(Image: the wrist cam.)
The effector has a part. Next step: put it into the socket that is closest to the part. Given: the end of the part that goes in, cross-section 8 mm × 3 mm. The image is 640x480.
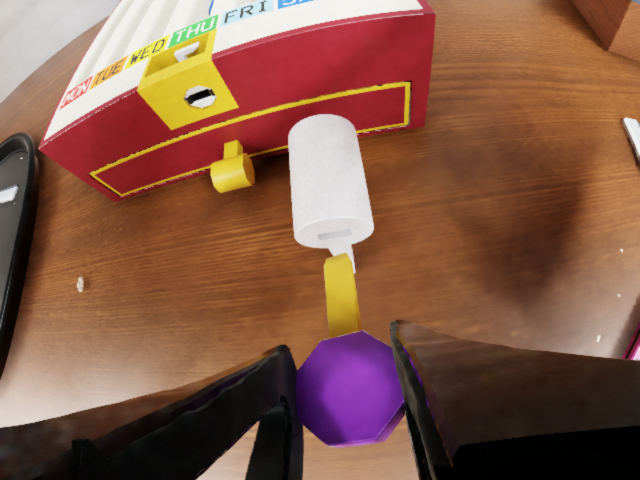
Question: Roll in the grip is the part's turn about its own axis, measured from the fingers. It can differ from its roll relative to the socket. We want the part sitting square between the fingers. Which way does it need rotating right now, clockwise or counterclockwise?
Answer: It needs rotating clockwise, by 10°.
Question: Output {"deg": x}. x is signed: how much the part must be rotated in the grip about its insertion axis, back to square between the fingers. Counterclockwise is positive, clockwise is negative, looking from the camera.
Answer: {"deg": -10}
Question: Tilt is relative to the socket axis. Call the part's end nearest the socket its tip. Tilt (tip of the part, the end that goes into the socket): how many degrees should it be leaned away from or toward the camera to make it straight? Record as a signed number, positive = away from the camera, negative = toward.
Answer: -23°
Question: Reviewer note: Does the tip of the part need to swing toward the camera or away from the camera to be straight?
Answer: The tip needs to swing 23° toward the camera.
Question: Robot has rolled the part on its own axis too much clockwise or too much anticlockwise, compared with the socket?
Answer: anticlockwise
